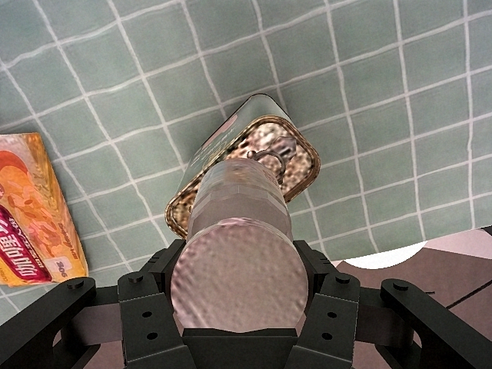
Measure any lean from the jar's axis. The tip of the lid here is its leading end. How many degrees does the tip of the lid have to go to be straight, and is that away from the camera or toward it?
16°, toward the camera
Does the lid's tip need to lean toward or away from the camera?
It needs to lean toward the camera.
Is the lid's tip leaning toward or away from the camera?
It's leaning away from the camera.
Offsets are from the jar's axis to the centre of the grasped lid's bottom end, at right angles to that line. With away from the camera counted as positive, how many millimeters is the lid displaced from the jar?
10 mm
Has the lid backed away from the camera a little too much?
Yes
